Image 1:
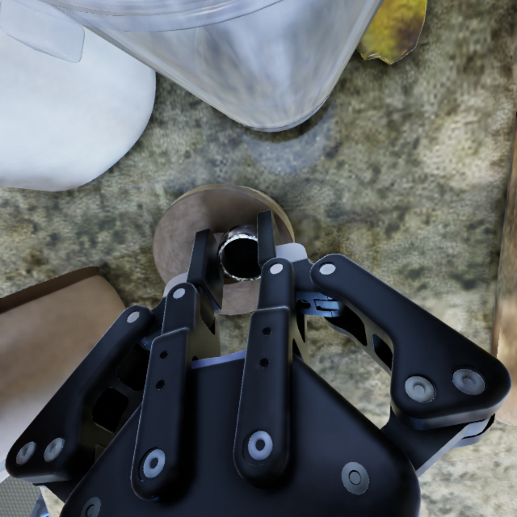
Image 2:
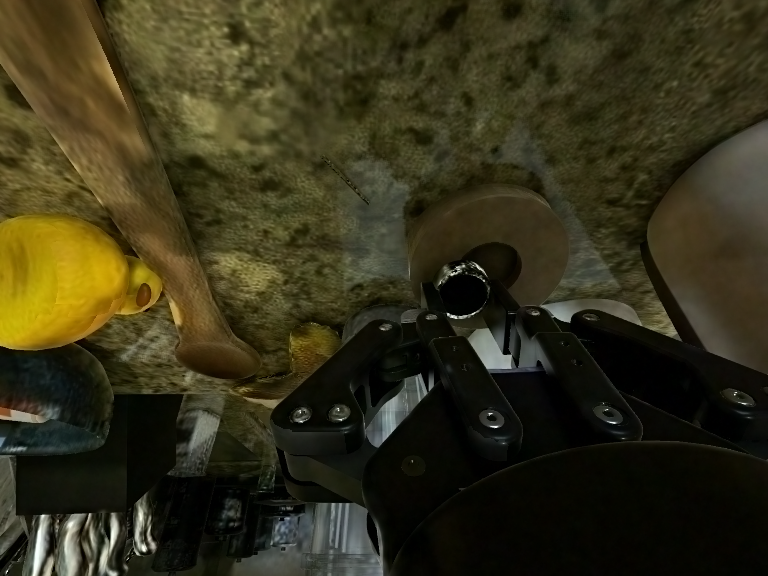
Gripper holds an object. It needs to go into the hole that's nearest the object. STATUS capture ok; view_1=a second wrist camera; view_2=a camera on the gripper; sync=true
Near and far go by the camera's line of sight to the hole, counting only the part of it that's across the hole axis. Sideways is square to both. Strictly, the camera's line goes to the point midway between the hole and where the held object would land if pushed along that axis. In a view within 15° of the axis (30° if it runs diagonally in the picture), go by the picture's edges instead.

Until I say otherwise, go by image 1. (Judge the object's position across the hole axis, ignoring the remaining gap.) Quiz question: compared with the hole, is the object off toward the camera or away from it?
Toward it
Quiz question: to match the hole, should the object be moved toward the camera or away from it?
Away from it
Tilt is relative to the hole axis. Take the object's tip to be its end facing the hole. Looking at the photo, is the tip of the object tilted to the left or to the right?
To the left.
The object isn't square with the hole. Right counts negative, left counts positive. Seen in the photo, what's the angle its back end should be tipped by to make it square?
3°
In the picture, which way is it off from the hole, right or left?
right
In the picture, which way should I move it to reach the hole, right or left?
left
